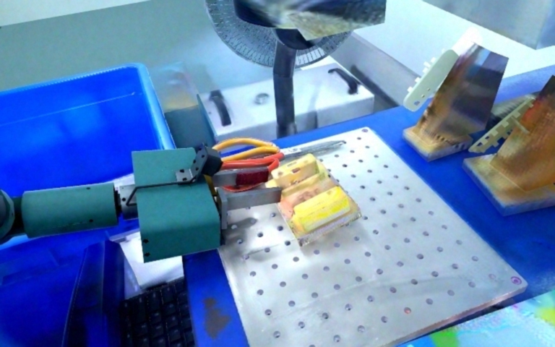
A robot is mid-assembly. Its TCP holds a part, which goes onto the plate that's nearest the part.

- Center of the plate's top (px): (331,219)
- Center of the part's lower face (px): (310,202)
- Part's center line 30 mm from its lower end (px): (304,183)
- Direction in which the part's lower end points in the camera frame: [0.28, 0.74, 0.61]
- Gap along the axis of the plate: 18 mm
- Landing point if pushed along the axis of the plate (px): (311,213)
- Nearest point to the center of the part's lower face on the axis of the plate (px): (332,208)
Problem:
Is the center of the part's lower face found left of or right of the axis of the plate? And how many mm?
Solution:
Left, 24 mm
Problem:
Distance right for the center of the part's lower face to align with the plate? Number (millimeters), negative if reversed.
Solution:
24
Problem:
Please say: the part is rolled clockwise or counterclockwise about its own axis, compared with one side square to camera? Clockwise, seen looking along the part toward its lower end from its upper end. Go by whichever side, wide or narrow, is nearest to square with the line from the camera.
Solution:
Counterclockwise
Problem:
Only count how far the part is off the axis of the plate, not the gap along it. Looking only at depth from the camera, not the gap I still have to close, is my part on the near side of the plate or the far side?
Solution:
It's on the far side.
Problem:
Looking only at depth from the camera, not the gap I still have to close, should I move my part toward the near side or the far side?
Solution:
Toward the near side.
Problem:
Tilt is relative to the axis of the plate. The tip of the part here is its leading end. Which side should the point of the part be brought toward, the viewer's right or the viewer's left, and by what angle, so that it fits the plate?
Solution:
The viewer's left, 12.5°
